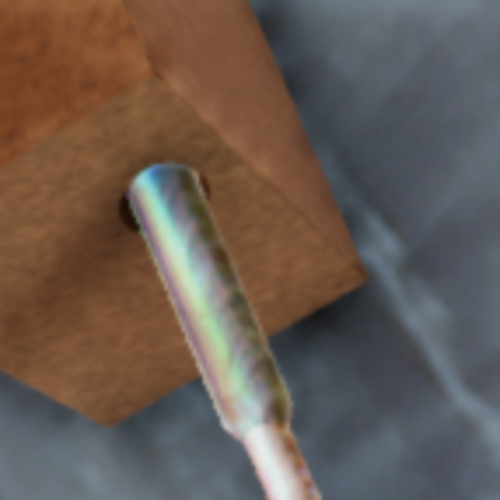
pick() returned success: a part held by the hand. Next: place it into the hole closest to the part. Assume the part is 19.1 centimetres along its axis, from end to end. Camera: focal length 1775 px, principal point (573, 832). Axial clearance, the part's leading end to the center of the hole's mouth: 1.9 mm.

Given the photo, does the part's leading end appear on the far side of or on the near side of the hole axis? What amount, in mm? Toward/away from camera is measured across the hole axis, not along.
6.9 mm to the near side
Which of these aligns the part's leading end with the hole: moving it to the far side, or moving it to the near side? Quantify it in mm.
6.9 mm to the far side
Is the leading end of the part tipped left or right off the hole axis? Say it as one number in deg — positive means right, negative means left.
0
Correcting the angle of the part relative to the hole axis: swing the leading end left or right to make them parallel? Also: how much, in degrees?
0 degrees
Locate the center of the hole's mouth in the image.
(165, 201)
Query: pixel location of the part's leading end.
(160, 183)
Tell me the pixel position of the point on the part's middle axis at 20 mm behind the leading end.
(221, 328)
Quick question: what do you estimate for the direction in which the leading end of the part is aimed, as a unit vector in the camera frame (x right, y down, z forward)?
[-0.39, -0.91, 0.15]
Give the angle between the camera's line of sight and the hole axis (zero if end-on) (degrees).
58
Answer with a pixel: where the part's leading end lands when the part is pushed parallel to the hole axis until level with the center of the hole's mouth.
(155, 170)
